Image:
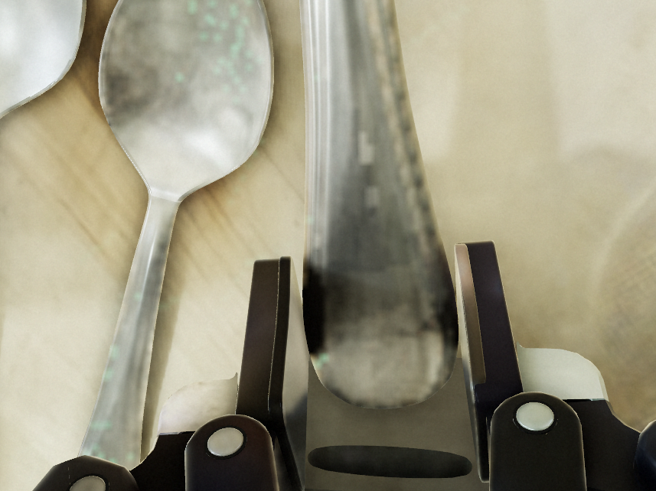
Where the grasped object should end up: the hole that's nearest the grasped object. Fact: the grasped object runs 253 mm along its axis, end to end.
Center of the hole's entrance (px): [389, 461]
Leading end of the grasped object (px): [389, 406]
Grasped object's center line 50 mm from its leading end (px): [363, 157]
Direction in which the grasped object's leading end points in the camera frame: [0.09, 0.89, 0.44]
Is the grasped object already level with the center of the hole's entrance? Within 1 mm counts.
No
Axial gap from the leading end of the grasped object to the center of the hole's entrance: 10.8 mm
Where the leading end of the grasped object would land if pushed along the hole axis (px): [386, 454]
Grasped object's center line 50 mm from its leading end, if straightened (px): [404, 149]
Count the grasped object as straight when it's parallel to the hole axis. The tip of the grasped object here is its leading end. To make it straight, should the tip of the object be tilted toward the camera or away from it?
The tip should be tilted 5° toward the camera.
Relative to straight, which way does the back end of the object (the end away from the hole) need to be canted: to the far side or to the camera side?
Far side
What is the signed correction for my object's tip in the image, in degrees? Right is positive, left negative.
-8°
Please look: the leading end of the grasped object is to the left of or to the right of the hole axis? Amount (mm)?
Left, 0.8 mm
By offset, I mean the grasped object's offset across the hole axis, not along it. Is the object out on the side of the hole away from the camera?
Yes
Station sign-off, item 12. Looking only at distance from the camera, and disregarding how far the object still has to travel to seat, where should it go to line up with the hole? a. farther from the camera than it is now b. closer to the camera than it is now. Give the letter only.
b
